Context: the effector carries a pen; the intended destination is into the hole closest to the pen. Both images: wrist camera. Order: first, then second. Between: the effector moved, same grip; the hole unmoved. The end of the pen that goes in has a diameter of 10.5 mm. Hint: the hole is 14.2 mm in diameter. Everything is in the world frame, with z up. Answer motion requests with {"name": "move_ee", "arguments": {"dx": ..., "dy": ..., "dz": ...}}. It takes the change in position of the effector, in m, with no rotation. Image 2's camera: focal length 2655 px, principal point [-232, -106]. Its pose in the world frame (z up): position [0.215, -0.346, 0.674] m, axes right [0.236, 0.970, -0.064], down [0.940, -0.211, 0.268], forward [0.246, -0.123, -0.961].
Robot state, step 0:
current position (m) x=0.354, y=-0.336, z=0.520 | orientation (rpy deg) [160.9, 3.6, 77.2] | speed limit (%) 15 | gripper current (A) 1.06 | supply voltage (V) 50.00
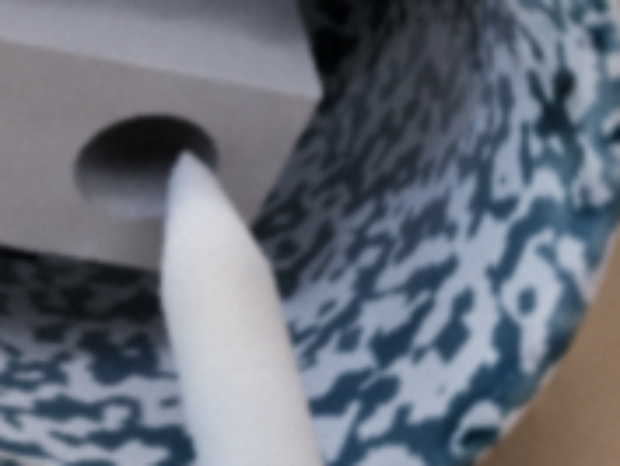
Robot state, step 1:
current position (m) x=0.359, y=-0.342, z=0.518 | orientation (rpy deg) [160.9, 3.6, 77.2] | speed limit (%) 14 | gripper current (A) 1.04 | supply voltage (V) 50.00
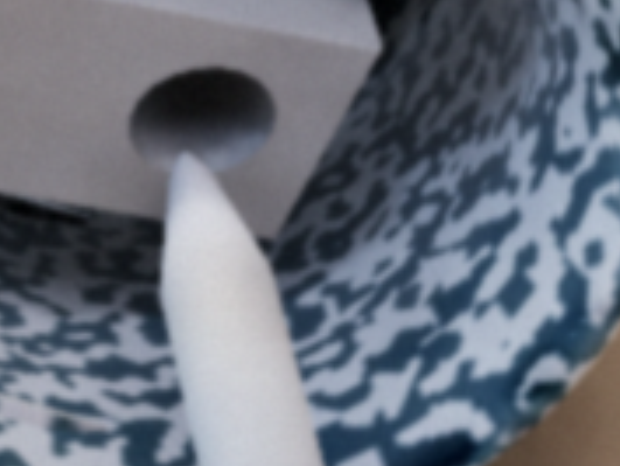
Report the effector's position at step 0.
x=0.354, y=-0.336, z=0.520
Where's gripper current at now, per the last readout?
1.04 A
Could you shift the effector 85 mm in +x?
{"name": "move_ee", "arguments": {"dx": 0.085, "dy": 0.000, "dz": 0.000}}
